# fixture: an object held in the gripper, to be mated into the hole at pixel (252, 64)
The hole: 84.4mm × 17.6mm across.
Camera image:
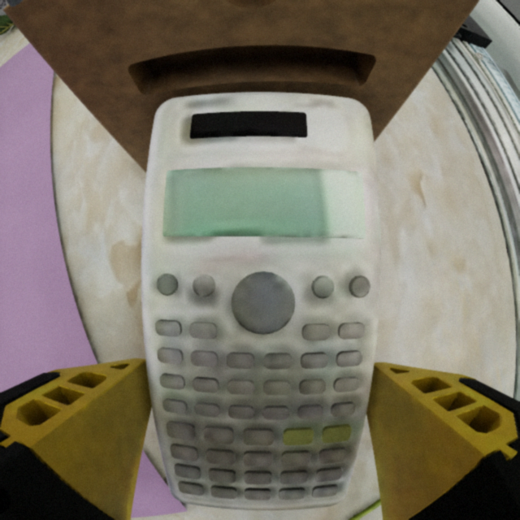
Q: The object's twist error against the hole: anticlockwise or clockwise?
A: The twist error is anticlockwise.

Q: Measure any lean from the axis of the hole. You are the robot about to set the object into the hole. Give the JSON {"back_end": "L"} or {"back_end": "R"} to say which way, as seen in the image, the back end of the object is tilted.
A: {"back_end": "L"}

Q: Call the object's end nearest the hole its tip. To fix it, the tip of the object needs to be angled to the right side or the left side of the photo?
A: It needs to be angled to the left side.

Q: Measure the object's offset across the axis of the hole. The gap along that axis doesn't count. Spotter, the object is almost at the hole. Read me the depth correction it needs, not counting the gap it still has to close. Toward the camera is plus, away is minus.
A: +14 mm

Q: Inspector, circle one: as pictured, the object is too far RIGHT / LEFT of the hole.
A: Right

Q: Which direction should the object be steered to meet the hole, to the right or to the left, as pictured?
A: It should be steered to the left.

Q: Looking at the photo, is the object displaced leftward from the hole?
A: No

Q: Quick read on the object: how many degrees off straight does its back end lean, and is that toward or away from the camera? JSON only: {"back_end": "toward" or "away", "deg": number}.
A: {"back_end": "away", "deg": 6}
